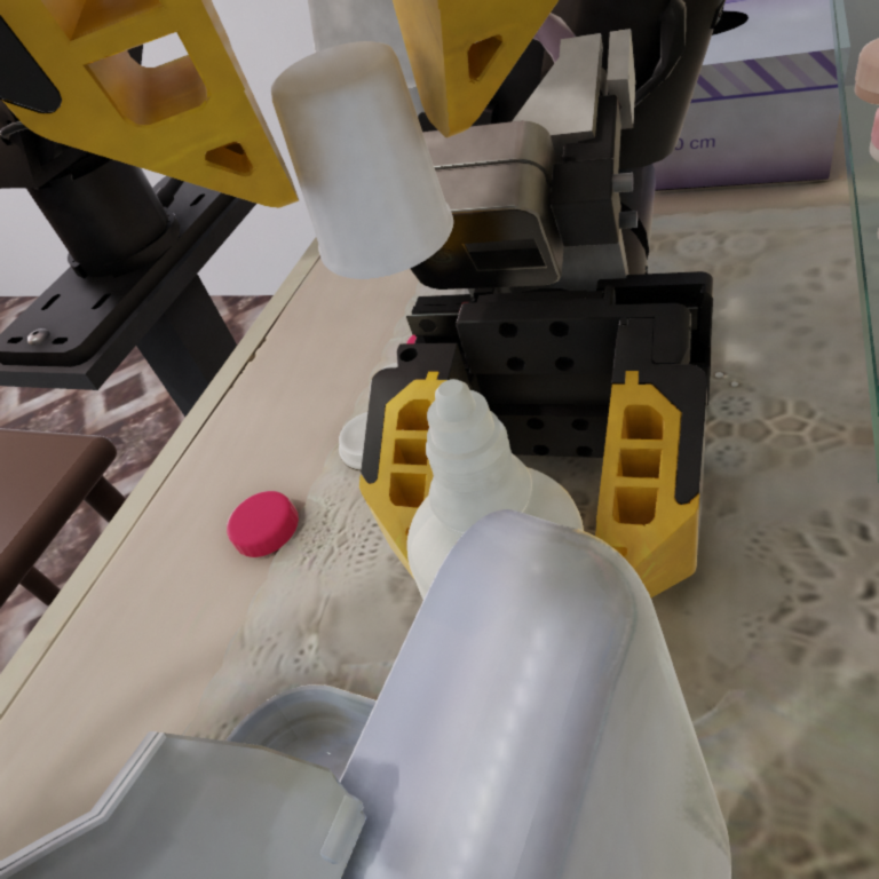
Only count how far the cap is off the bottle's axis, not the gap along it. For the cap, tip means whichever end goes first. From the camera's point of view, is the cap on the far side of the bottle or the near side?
The far side
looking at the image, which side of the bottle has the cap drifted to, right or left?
left
